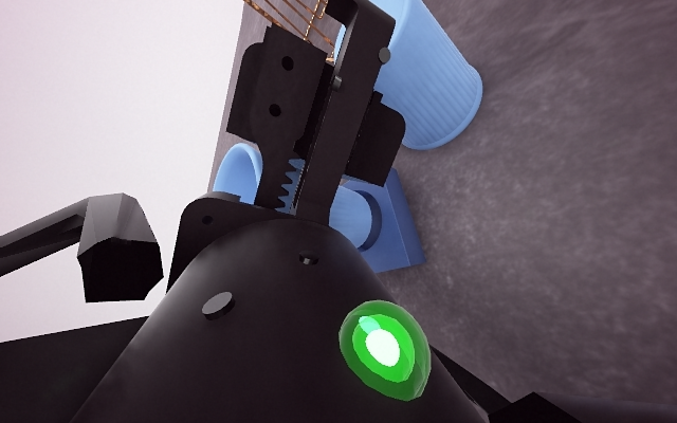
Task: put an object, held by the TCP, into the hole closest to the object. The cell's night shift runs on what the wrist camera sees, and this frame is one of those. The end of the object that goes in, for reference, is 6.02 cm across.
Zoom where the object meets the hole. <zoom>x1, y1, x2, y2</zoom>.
<zoom>290, 160, 400, 270</zoom>
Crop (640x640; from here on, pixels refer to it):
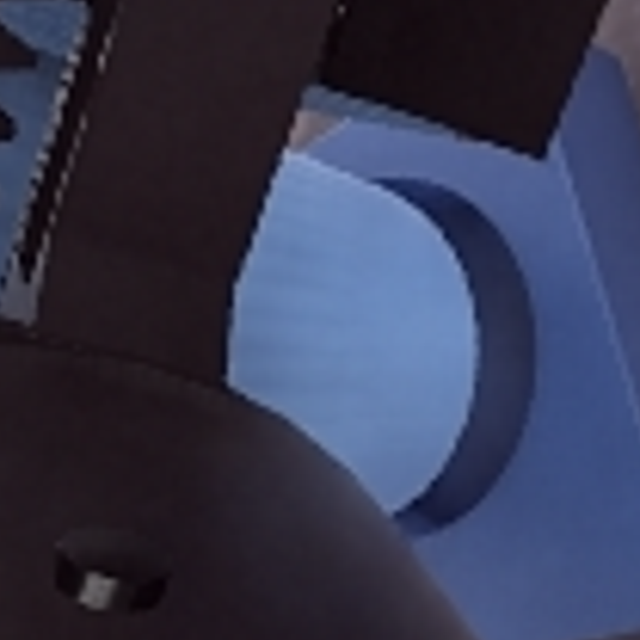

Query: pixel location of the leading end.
(341, 354)

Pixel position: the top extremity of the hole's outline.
(394, 177)

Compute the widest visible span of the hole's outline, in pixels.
365

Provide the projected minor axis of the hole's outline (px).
280

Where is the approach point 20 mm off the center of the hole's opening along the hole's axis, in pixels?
(301, 351)

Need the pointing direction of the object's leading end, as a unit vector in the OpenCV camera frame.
[0.70, 0.08, 0.71]

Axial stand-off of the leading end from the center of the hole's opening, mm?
15.8 mm

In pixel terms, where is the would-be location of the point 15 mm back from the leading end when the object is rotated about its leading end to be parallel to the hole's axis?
(275, 349)

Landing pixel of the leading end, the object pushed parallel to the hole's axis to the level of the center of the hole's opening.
(403, 359)

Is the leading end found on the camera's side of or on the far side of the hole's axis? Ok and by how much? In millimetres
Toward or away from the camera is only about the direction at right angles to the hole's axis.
4.9 mm to the camera's side
